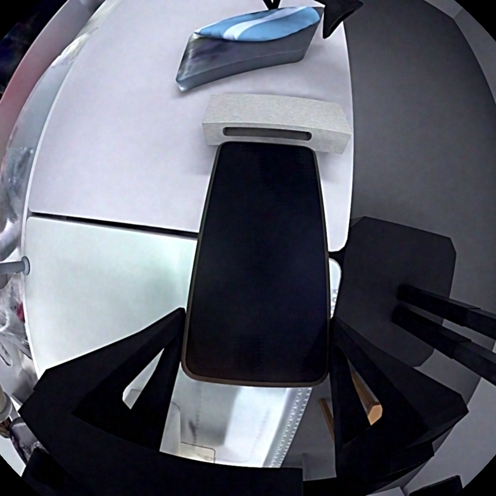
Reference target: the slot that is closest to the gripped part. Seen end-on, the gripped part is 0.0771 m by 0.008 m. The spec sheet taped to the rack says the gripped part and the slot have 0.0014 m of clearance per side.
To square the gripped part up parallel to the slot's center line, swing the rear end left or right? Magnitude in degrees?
right, 1.0°
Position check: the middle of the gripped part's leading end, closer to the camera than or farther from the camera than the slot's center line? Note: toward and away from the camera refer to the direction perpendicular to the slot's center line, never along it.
closer
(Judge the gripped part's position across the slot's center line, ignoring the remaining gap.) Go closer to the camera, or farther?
Farther.
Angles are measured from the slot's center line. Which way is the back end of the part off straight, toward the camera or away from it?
Toward the camera, by 3.0°.
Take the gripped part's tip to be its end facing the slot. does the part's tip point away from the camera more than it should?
yes
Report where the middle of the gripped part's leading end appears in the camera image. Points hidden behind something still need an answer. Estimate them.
(267, 144)
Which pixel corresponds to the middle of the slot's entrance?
(267, 132)
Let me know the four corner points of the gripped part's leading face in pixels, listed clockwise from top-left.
(224, 139), (309, 145), (308, 151), (225, 146)
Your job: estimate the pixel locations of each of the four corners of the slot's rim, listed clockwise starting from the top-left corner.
(222, 127), (312, 132), (310, 141), (223, 136)
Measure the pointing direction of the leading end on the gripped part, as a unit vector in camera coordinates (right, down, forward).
[0.07, -0.91, 0.40]
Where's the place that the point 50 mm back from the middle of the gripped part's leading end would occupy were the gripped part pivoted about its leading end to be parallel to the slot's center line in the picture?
(267, 195)
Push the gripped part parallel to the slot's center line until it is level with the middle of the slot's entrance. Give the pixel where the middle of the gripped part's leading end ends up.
(267, 126)
